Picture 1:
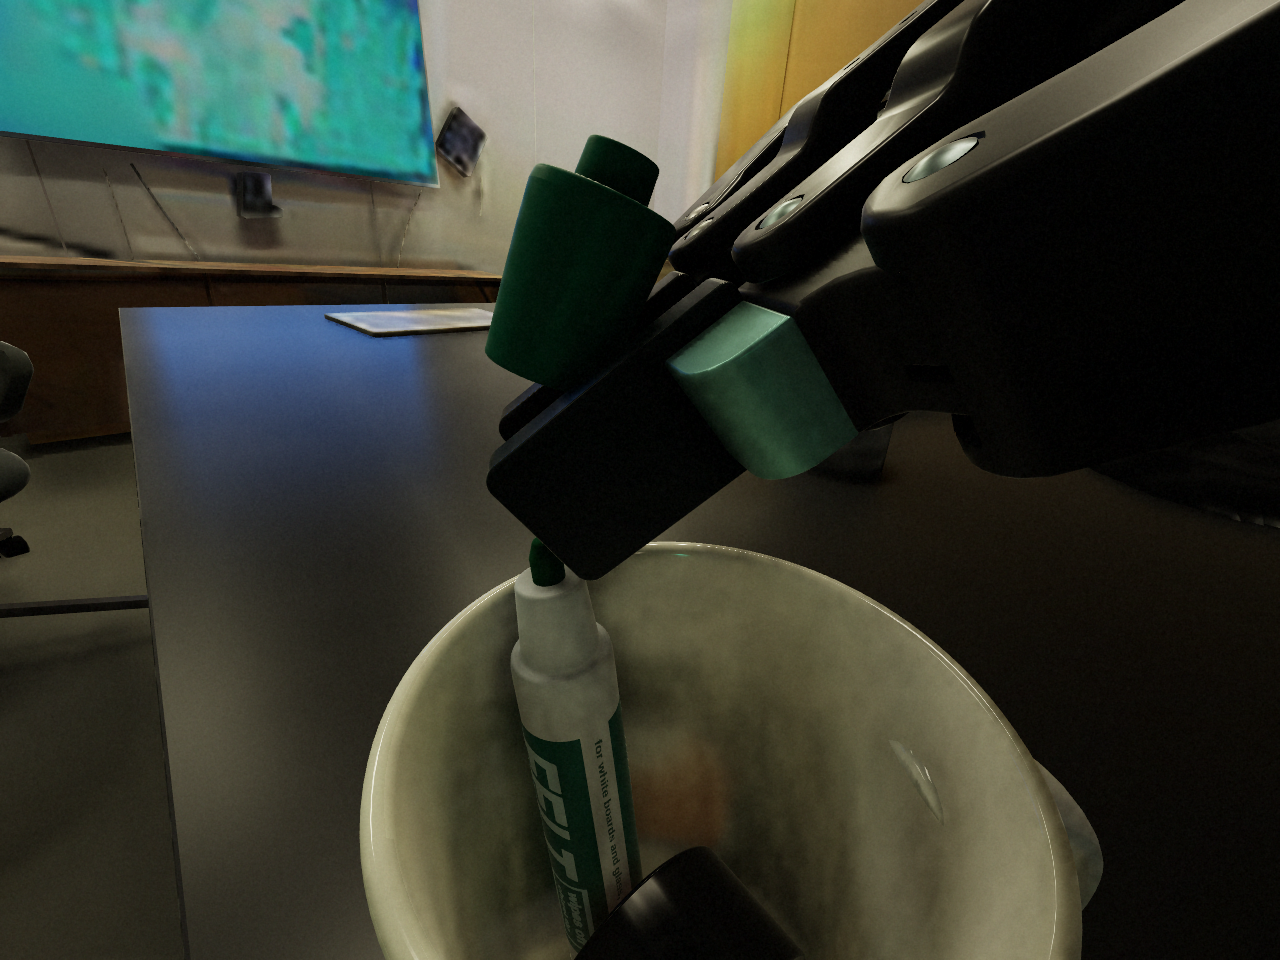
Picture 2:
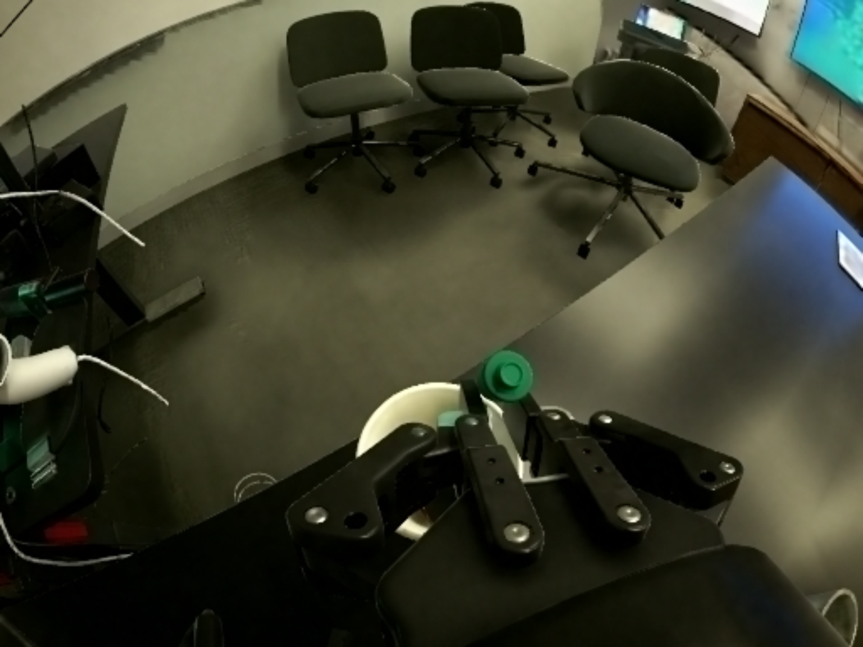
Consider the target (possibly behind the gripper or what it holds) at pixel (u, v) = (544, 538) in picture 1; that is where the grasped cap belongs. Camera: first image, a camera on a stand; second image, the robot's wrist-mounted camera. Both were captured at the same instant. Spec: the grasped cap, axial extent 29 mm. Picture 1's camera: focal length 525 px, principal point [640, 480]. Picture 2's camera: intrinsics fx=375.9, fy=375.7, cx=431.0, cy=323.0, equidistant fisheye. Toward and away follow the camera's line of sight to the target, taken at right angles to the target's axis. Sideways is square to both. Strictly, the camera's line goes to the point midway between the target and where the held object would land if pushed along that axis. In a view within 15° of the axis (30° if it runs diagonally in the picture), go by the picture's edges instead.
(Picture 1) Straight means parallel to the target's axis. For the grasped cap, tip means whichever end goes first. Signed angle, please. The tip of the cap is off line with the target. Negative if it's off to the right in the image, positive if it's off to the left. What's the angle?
18°
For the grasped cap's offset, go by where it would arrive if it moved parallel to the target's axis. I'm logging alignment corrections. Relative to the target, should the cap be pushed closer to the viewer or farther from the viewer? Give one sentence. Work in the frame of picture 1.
It should be pushed closer to the viewer.
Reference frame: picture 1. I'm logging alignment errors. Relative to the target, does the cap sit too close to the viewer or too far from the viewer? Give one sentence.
It sits too far from the viewer.
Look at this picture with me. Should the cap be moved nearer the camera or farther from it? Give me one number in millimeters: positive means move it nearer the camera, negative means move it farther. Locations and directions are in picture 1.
+1.8 mm
